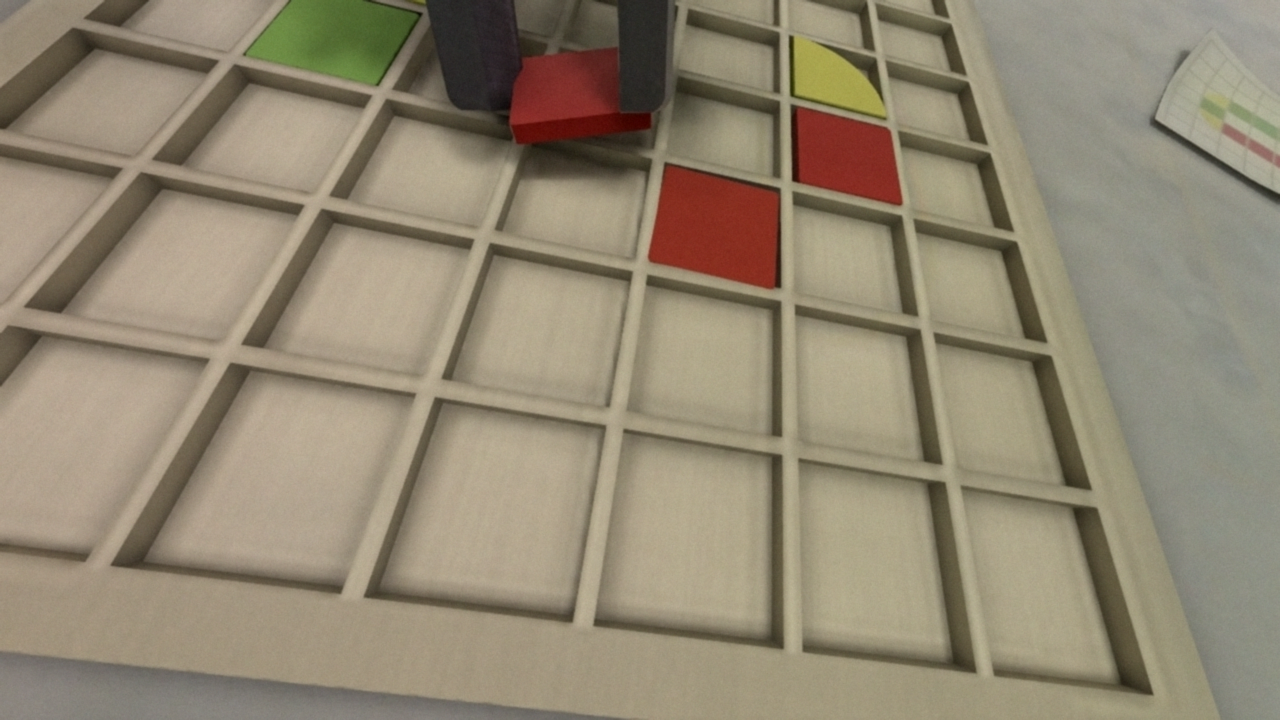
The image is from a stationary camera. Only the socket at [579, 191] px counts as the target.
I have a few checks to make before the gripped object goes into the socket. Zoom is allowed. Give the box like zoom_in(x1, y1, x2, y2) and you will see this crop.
zoom_in(400, 0, 750, 350)
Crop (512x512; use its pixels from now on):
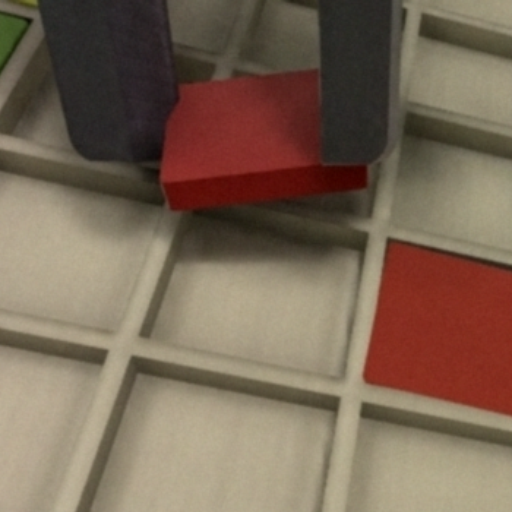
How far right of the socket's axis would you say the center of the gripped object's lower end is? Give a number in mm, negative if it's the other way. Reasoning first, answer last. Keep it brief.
Bottom at x=266, y=148, socket at x=262, y=280
Gap along the axis ≈ 5.7 mm
Pushed straight in, it lands at x=266, y=187
Its miss has a component of 4.1 px right
Scale that way ≈ 7.1 px/mm
Offset = 4.1 / 7.1 = 0.6 mm
Final answer: 0.6
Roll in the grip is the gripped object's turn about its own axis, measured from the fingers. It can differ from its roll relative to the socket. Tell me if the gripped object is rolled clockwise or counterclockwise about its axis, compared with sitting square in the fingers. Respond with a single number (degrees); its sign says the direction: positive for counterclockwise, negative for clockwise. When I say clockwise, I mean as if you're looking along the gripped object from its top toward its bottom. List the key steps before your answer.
Across its bottom, its midline runs from x=174, y=159 to x=357, y=138
Square in the fingers, that would run from x=177, y=148 to x=357, y=149
So it's rolled about 13° counterclockwise
Final answer: 13
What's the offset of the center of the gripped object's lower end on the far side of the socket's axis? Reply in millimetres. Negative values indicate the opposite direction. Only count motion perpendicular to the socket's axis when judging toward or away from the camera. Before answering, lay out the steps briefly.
Bottom at x=266, y=148, socket at x=262, y=280
Gap along the axis ≈ 5.7 mm
Pushed straight in, it lands at x=266, y=187
Its miss has a component of 93.4 px away from the camera
Scale that way ≈ 5.21 px/mm
Offset = 93.4 / 5.21 = 17.9 mm
Final answer: 17.9
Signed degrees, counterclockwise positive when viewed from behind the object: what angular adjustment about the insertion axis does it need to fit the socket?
-14
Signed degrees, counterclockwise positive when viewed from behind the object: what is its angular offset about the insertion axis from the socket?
+14
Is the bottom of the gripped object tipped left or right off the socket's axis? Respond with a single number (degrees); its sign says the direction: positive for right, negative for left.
10
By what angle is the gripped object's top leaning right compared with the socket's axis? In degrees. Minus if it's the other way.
-10
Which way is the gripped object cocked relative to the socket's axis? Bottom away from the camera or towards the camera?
Towards
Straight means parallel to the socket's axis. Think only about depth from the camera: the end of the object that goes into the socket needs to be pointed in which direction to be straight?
Away from the camera
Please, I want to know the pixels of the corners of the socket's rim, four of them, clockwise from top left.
x=188, y=191, x=370, y=231, x=345, y=379, x=136, y=337
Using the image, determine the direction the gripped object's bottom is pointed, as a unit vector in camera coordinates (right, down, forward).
[0.05, 0.50, 0.86]
